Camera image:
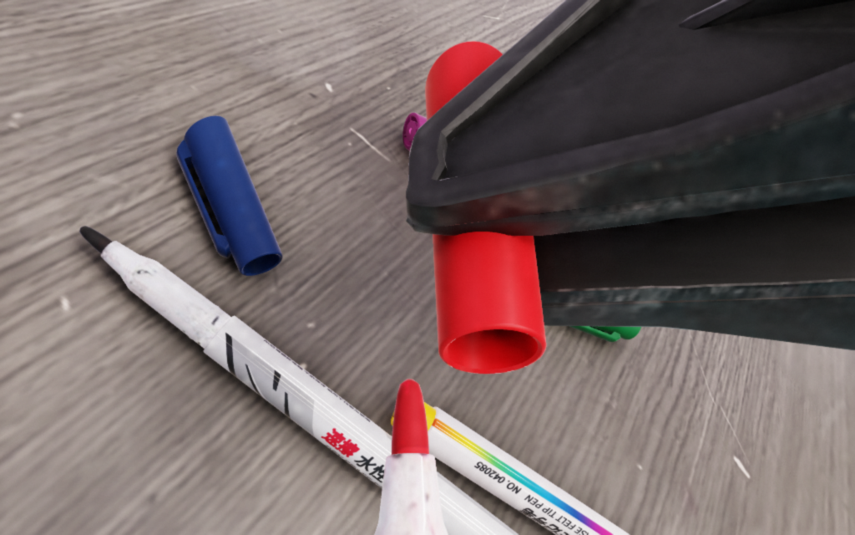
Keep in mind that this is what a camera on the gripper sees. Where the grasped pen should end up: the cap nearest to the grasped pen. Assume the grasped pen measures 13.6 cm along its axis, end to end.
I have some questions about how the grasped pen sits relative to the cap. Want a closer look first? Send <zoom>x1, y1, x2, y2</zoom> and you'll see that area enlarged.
<zoom>200, 135, 600, 535</zoom>
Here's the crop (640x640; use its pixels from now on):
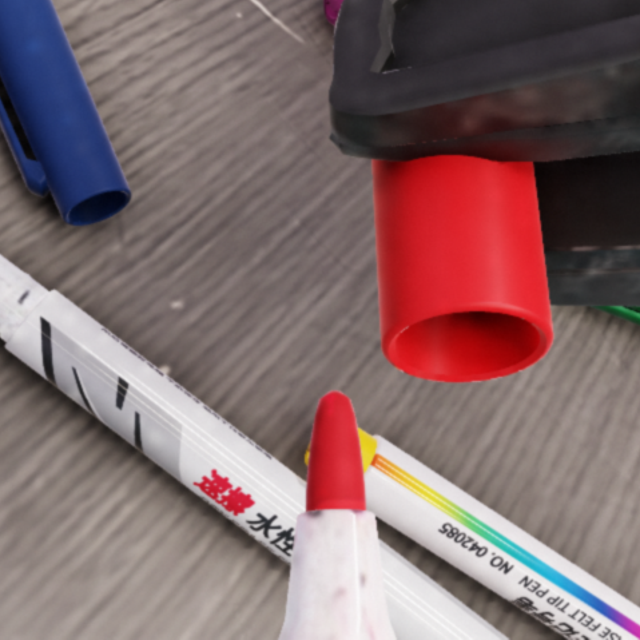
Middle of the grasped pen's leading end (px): (334, 391)
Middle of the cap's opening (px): (467, 348)
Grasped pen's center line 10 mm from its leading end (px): (336, 568)
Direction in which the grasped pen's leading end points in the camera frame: [-0.02, -0.92, 0.40]
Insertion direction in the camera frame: [-0.02, -0.83, 0.56]
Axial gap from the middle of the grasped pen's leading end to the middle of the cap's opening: 3.1 mm
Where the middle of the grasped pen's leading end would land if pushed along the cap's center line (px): (334, 345)
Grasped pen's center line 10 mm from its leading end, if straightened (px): (334, 563)
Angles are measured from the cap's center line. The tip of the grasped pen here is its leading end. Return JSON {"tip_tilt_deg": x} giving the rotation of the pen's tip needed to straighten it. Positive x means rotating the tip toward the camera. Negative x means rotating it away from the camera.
{"tip_tilt_deg": -11}
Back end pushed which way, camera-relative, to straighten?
Toward the camera.
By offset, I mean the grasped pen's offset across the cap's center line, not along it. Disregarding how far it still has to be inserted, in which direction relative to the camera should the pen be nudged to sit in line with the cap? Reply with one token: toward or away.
away
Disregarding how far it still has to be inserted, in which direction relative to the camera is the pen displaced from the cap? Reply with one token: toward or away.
toward
